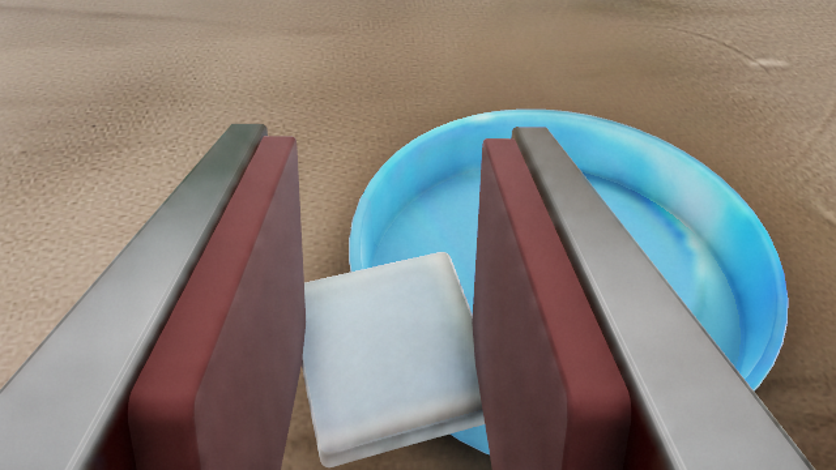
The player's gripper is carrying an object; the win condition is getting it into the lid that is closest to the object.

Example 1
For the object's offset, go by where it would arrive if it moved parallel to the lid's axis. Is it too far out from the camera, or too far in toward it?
Too far in toward the camera, 38.4 mm.
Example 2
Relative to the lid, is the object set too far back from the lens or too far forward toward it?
Too far forward toward the lens, 38.4 mm.
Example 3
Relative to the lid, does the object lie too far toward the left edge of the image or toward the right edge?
It lies too far toward the left edge.
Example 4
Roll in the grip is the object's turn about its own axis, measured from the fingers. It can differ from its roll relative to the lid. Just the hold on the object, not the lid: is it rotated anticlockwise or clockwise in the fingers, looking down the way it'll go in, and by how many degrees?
Anticlockwise, 14°
